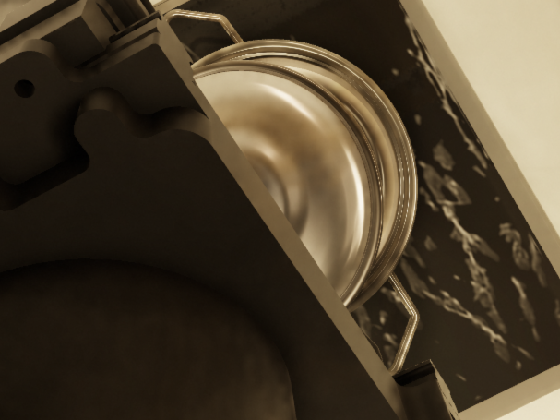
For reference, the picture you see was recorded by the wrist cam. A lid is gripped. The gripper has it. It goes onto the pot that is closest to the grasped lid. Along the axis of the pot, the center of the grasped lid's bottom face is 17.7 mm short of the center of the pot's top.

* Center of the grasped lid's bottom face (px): (239, 201)
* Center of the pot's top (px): (269, 180)
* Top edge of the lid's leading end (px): (238, 60)
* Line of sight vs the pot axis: 5.9 degrees
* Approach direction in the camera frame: [0.15, 0.21, 0.97]
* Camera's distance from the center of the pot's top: 24.7 cm
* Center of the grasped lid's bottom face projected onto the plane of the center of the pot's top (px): (246, 200)
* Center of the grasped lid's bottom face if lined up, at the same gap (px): (264, 180)
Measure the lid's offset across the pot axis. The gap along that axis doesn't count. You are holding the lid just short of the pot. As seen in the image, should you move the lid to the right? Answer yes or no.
Yes
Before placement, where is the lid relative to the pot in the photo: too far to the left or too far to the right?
It's too far to the left.
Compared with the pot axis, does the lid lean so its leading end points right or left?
Right
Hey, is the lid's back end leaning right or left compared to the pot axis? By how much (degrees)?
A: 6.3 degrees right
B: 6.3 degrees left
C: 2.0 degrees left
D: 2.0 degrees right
B
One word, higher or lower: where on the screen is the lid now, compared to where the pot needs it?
lower
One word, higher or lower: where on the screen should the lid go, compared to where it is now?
higher
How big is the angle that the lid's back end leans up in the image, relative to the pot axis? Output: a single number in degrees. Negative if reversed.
-1.8
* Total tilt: 6.5 degrees
